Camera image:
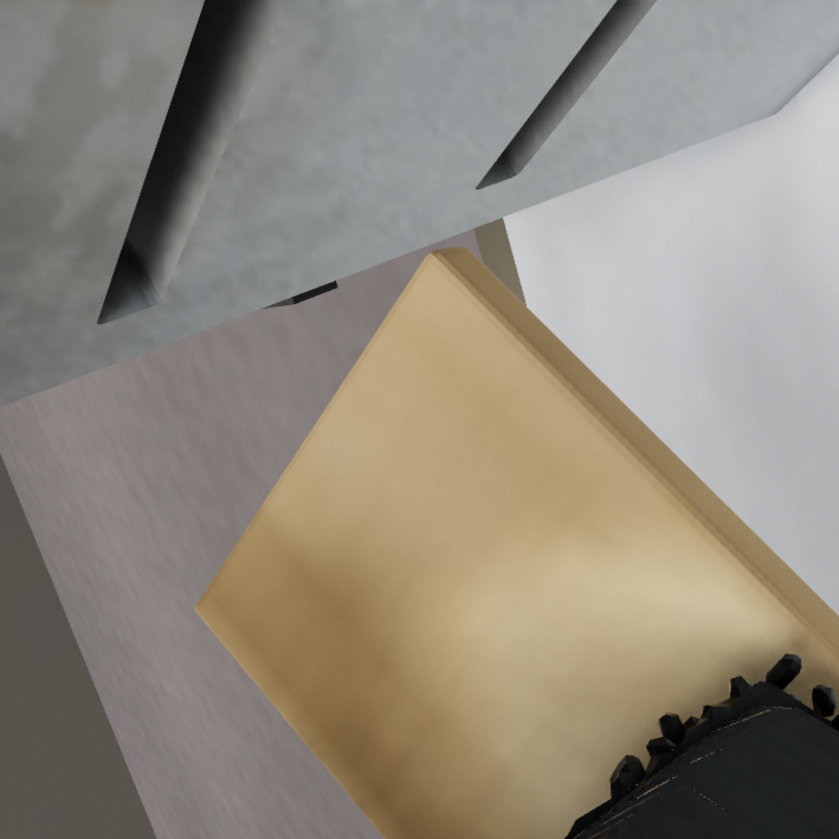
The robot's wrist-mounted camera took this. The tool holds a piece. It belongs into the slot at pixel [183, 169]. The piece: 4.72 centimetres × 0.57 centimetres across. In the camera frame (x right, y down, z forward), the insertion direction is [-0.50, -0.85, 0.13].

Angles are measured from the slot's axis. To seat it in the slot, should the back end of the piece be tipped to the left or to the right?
left

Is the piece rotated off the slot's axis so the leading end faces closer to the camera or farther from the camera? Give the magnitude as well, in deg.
farther, 9°

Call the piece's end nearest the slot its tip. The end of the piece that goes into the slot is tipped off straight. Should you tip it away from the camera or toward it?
toward

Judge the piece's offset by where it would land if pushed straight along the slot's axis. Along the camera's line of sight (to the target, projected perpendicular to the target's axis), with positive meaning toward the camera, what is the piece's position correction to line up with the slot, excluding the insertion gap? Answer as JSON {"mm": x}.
{"mm": 24.6}

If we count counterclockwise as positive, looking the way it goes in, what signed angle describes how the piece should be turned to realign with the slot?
23°

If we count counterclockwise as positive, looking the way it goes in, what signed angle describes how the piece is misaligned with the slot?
-23°
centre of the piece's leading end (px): (315, 441)
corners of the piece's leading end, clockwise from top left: (427, 247), (465, 241), (228, 591), (189, 609)
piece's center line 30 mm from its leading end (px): (539, 688)
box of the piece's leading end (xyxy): [189, 241, 465, 609]
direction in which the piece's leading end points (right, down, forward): [-0.66, -0.70, 0.26]
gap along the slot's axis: 18.0 mm
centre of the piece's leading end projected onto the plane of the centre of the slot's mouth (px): (220, 277)
